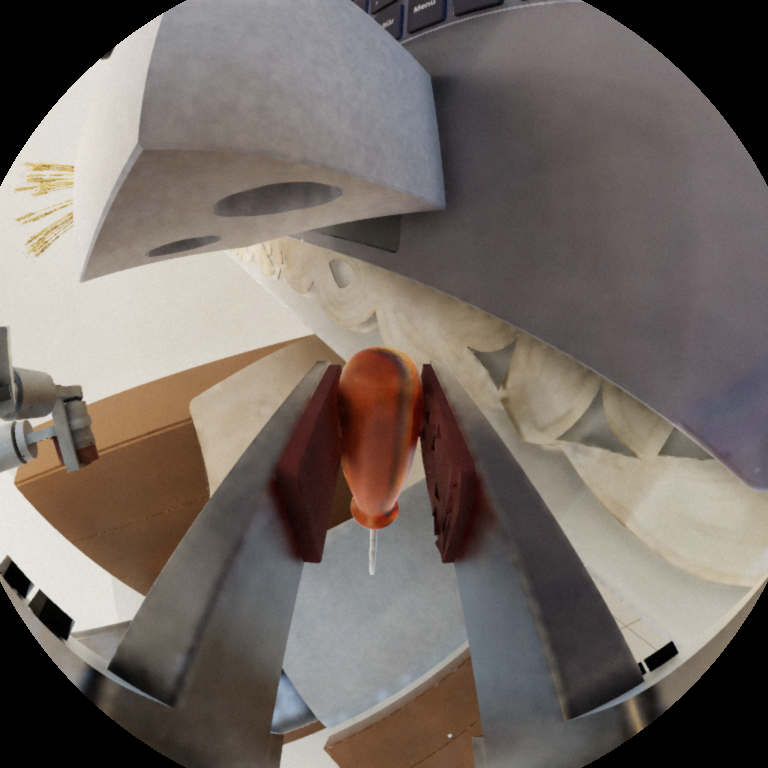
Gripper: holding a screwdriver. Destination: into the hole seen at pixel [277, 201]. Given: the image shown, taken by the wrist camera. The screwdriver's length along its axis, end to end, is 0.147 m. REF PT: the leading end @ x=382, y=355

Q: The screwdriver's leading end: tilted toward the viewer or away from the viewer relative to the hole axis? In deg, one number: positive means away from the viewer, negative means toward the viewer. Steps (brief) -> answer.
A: Leading end at x=382, y=355
50 mm back along its center line: x=375, y=491
If it were straight, that would be at x=394, y=521
The difference has a component of 29.9 px away from the viewer
At about 2.39 px/mm, that's 29.9 / 2.39 = 12.5 mm
Its rear end leans asin(12.5 / 50) = 14° that way, so its leading end points toward the viewer
Answer: -14

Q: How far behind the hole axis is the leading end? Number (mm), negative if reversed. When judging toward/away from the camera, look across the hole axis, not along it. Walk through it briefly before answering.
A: Leading end at x=382, y=355, hole at x=277, y=201
Gap along the axis ≈ 32.1 mm
Pushed straight in, it lands at x=370, y=191
Its miss has a component of 0.4 px away from the viewer
Scale that way ≈ 1.19 px/mm
Offset = 0.4 / 1.19 = 0.3 mm
Answer: 0.3

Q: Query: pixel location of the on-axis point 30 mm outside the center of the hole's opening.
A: x=296, y=357

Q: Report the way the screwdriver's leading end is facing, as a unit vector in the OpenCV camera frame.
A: [0.05, -0.79, -0.61]
